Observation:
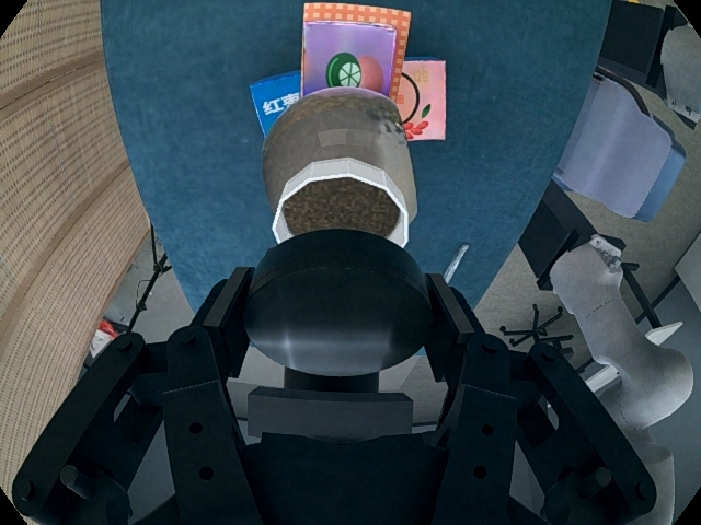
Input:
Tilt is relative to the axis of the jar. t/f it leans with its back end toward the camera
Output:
true

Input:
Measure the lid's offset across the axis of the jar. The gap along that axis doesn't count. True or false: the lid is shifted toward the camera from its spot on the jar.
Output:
False
